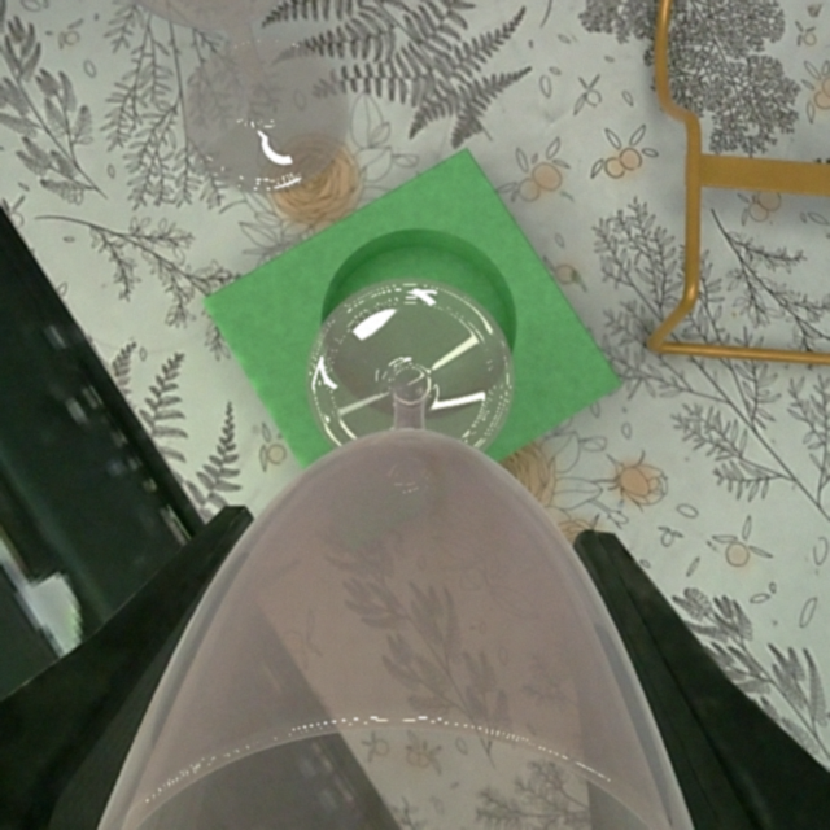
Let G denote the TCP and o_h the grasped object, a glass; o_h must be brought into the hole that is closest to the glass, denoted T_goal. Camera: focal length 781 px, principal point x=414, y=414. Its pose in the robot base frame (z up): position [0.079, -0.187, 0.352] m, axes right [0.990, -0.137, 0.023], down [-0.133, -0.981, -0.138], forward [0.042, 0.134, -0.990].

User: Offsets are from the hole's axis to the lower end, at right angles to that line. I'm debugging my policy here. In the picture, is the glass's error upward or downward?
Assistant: Downward

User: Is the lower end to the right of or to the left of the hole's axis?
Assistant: Left

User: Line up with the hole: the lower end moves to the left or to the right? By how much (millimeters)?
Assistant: 3.5 mm right

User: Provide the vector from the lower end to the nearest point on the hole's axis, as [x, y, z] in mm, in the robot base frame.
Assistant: [6.9, 24.2, 0.0]

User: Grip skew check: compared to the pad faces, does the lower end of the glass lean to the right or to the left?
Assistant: Left

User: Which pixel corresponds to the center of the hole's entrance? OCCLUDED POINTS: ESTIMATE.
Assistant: x=419, y=322

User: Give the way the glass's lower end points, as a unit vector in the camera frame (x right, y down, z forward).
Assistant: [0.00, -0.27, 0.96]

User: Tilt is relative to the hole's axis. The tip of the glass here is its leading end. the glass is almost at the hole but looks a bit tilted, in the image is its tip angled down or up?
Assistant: its tip is angled up.

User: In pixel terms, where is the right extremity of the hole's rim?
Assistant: x=516, y=323

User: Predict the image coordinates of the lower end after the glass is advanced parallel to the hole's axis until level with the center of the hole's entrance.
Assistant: x=409, y=390

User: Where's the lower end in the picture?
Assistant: x=410, y=382

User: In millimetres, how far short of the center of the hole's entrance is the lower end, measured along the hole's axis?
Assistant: Unclear from nearly end-on: about 0 to 22 mm. A side view would settle it.

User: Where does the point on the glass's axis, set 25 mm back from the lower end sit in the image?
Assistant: x=409, y=400

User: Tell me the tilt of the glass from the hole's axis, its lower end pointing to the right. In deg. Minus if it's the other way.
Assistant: +1.3

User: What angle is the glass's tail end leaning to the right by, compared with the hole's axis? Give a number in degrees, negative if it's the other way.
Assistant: -1.3
